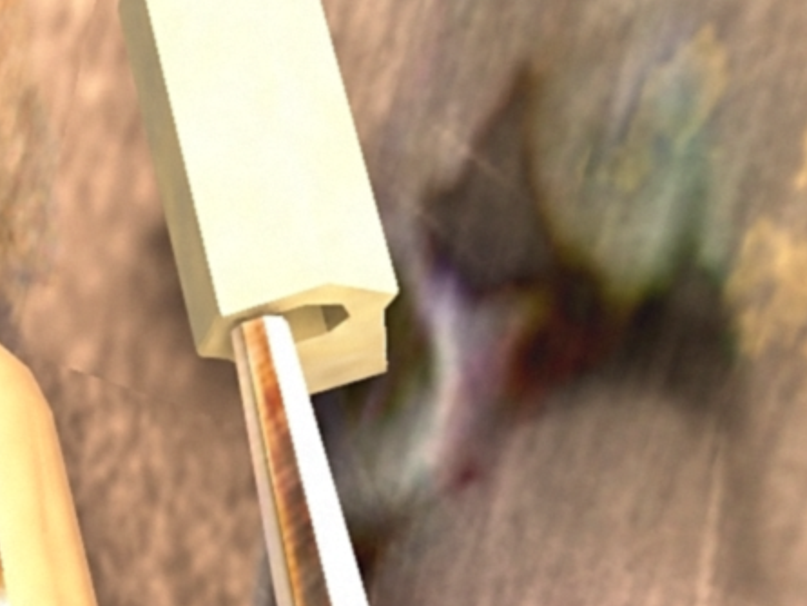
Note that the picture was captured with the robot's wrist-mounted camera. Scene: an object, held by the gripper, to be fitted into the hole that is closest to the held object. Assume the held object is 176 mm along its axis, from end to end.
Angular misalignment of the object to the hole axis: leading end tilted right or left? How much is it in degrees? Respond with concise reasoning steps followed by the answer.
Leading end at (259, 326)
20 mm back along its center line: (301, 515)
If it were straight, that would be at (304, 513)
The difference has a component of 3.6 px left
At about 10.09 px/mm, that's 3.6 / 10.09 = 0.4 mm
Its back end leans asin(0.4 / 20) = 1° that way, so its leading end points right
Answer: 1° right
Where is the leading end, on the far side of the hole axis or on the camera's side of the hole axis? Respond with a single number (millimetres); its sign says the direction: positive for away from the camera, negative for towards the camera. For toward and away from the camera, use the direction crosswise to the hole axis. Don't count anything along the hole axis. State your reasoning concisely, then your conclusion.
Leading end at (259, 326), hole at (296, 325)
Gap along the axis ≈ 1.0 mm
Pushed straight in, it lands at (257, 317)
Its miss has a component of 17.9 px towards the camera
Scale that way ≈ 3.14 px/mm
Offset = 17.9 / 3.14 = 5.7 mm
Answer: -5.7
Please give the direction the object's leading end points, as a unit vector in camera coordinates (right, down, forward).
[-0.21, -0.96, 0.19]
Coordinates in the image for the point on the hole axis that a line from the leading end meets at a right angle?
(298, 334)
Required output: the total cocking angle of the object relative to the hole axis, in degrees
2
